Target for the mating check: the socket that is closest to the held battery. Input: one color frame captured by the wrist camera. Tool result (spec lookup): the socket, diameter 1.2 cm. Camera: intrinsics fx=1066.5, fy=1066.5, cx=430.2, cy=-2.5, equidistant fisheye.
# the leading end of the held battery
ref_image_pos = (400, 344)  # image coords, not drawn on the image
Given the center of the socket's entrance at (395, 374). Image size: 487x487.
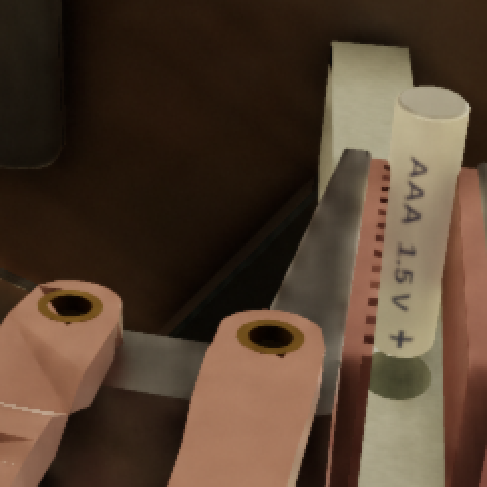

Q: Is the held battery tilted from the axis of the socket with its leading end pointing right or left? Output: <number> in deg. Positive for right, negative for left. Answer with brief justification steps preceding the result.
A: Leading end at (400, 344)
30 mm back along its center line: (421, 186)
If it were straight, that would be at (425, 193)
The difference has a component of 4.6 px left
At about 6.89 px/mm, that's 4.6 / 6.89 = 0.7 mm
Its rear end leans asin(0.7 / 30) = 1° that way, so its leading end points right
So: 1
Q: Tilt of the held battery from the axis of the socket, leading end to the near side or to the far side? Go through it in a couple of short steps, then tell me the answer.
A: Leading end at (400, 344)
30 mm back along its center line: (421, 186)
If it were straight, that would be at (425, 193)
The difference has a component of 6.9 px to the far side
At about 3.86 px/mm, that's 6.9 / 3.86 = 1.8 mm
Its rear end leans asin(1.8 / 30) = 3° that way, so its leading end points to the near side
So: near side
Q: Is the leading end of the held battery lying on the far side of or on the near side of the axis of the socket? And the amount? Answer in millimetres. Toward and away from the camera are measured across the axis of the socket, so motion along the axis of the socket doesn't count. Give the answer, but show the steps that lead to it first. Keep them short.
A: Leading end at (400, 344), socket at (395, 374)
Gap along the axis ≈ 8.4 mm
Pushed straight in, it lands at (394, 380)
Its miss has a component of 6.3 px to the near side
Scale that way ≈ 4.15 px/mm
Offset = 6.3 / 4.15 = 1.5 mm
So: 1.5 mm to the near side
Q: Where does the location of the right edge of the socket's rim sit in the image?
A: (431, 380)
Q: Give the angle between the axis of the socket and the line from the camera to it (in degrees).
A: 46
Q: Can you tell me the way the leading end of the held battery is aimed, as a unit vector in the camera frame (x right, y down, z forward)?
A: [-0.12, 0.93, 0.35]
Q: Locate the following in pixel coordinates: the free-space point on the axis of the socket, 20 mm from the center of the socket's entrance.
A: (410, 284)
